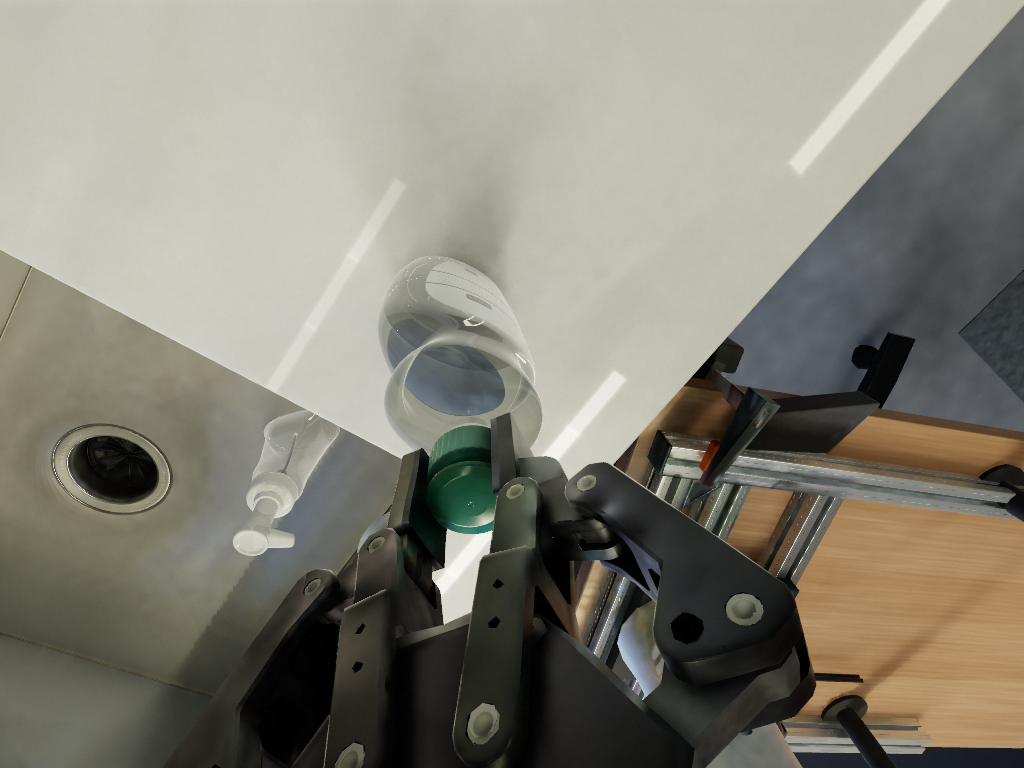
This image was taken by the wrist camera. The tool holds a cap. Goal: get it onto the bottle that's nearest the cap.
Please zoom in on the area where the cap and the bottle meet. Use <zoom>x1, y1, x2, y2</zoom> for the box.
<zoom>390, 360, 570, 540</zoom>
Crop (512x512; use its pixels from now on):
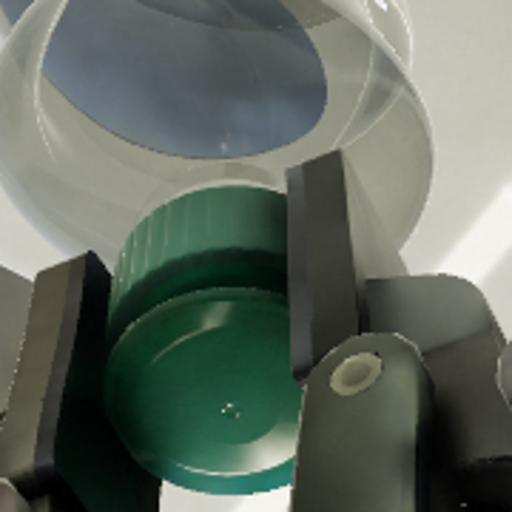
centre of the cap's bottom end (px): (235, 287)
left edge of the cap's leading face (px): (113, 296)
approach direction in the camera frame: [-0.13, -0.42, 0.90]
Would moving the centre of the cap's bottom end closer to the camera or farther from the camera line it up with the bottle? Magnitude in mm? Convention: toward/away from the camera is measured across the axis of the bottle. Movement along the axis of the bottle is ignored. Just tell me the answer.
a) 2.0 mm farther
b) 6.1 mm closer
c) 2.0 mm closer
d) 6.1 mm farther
a
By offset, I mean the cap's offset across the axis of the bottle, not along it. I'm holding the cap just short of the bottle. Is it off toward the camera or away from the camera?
It's off toward the camera.
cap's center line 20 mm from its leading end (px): (232, 397)
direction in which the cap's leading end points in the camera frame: [-0.05, -0.47, 0.88]
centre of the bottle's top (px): (226, 241)
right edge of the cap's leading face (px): (358, 278)
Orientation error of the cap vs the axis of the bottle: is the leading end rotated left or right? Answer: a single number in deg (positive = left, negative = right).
-5.0
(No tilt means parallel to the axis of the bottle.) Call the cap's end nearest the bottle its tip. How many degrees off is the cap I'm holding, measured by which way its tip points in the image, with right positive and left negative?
5.0°
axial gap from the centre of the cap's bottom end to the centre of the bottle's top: 14.3 mm
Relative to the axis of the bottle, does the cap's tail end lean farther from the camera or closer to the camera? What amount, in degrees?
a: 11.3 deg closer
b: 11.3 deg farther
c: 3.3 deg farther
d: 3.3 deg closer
c
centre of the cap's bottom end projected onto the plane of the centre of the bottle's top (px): (228, 227)
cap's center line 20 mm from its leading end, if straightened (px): (247, 387)
